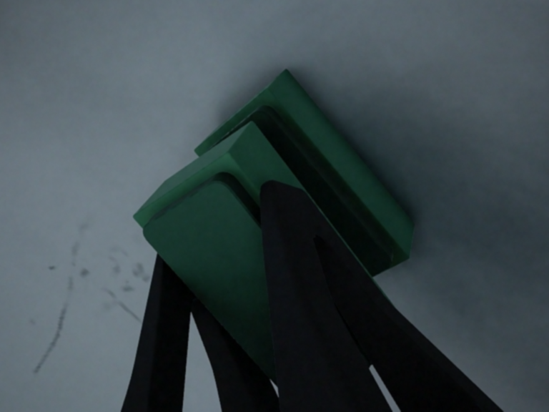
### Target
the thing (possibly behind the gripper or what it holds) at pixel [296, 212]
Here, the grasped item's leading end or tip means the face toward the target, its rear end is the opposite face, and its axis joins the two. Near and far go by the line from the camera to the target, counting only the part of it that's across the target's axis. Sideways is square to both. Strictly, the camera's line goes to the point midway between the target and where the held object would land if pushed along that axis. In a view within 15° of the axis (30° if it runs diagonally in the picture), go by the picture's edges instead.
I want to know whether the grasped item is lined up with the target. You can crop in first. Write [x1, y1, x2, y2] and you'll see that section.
[120, 72, 460, 412]
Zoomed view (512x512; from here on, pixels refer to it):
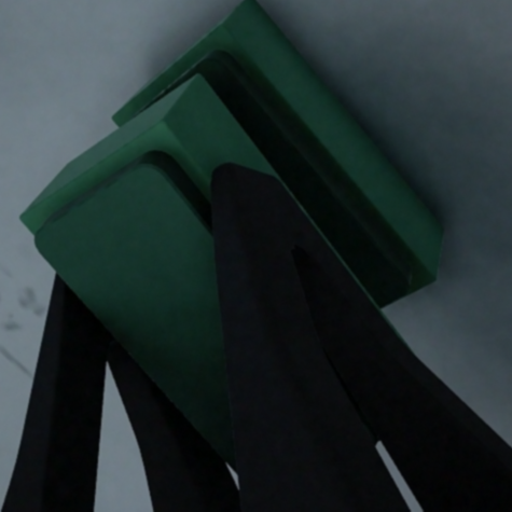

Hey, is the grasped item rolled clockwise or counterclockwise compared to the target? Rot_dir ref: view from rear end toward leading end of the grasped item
clockwise

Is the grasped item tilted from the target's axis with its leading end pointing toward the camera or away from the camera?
away

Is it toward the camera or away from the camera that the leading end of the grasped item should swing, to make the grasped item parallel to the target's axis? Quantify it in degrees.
toward, 2°

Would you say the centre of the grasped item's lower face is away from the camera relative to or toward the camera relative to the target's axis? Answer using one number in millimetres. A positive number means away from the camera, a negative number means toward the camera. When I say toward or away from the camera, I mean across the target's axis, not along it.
2.7

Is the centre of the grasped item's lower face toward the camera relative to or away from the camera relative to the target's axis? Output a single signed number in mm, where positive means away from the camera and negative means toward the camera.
2.7

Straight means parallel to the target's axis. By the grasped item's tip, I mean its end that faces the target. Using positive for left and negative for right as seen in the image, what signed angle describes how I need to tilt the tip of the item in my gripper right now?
-3°

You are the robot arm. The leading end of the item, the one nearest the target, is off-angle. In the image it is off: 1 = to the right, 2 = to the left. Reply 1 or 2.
2
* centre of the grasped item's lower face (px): [242, 260]
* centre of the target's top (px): [265, 210]
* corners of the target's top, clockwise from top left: [114, 130], [212, 49], [418, 291], [309, 347]
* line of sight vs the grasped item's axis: 36°
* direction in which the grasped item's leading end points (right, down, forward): [0.24, -0.48, 0.85]
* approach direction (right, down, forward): [0.29, -0.49, 0.82]
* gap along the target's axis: 13.3 mm
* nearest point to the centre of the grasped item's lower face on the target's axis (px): [245, 248]
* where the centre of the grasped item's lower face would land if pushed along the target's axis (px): [261, 222]
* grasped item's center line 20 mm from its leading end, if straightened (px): [206, 328]
